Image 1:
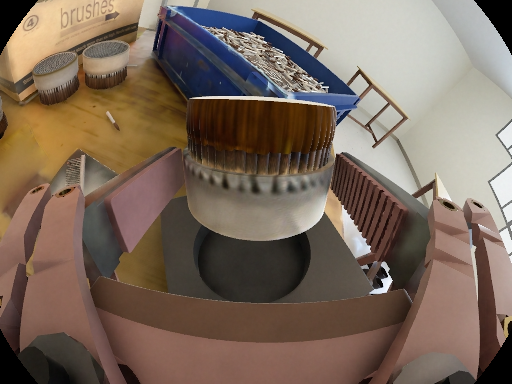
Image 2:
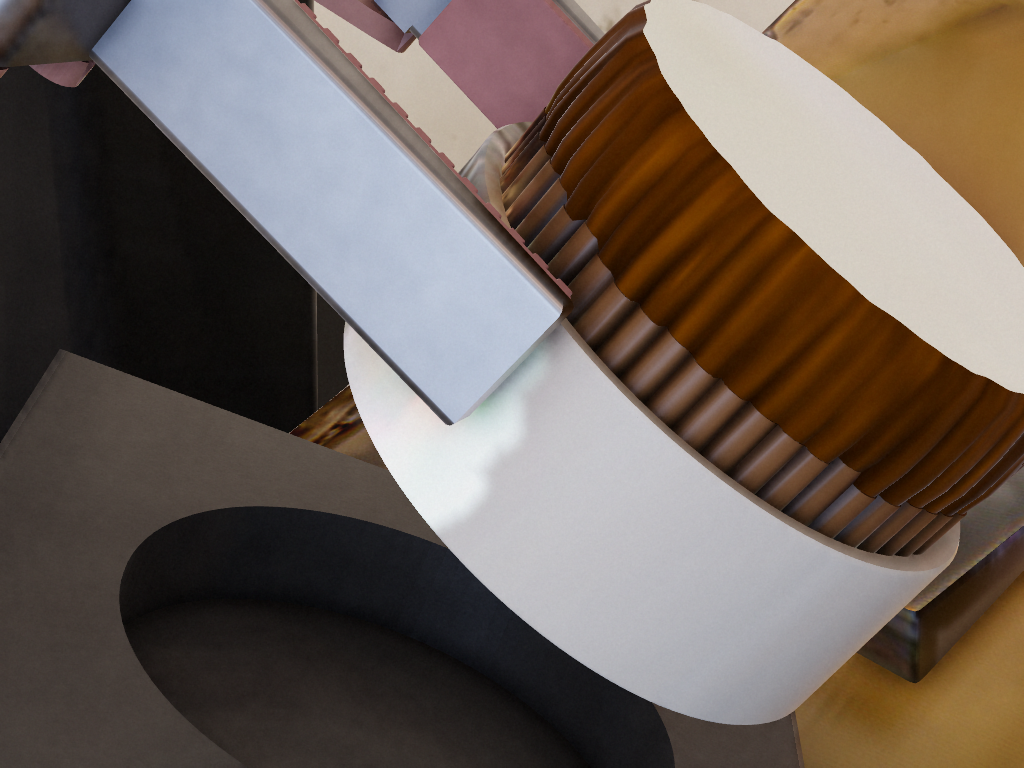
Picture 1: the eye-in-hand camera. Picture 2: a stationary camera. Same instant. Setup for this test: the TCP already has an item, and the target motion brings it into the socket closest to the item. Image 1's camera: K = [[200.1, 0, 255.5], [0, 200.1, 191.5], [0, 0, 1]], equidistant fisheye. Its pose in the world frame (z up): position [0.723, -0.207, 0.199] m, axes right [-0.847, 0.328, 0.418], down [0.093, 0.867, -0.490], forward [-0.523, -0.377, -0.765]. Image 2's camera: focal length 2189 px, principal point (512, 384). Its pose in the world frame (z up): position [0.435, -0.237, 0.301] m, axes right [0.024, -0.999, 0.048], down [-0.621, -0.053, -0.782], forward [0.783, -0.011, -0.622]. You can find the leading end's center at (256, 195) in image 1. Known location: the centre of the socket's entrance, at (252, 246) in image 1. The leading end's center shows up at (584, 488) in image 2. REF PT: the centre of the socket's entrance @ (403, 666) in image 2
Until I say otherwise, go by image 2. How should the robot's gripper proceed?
Swing the item's rear end 17.1° left and 3.6° farther from the camera, pivoting on its leading end. Shift the item 13 mm left and 4 mm farther from the camera. Then push it straight in.
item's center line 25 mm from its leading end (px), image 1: (258, 155)
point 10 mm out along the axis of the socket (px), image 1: (253, 239)
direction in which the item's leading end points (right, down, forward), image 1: [-0.05, 0.88, 0.47]
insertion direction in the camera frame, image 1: [-0.05, 0.70, 0.72]
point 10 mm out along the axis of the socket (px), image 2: (427, 609)
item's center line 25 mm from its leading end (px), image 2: (703, 361)
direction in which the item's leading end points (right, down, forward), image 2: [-0.61, 0.68, 0.40]
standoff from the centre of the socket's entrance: 38 mm
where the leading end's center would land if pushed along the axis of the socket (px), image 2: (483, 715)
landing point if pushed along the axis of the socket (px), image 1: (253, 230)

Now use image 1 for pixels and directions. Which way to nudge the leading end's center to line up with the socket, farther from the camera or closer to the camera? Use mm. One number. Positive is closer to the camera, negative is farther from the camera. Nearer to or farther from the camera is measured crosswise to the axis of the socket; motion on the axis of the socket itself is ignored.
14

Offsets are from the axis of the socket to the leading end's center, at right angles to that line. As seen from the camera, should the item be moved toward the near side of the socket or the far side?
near
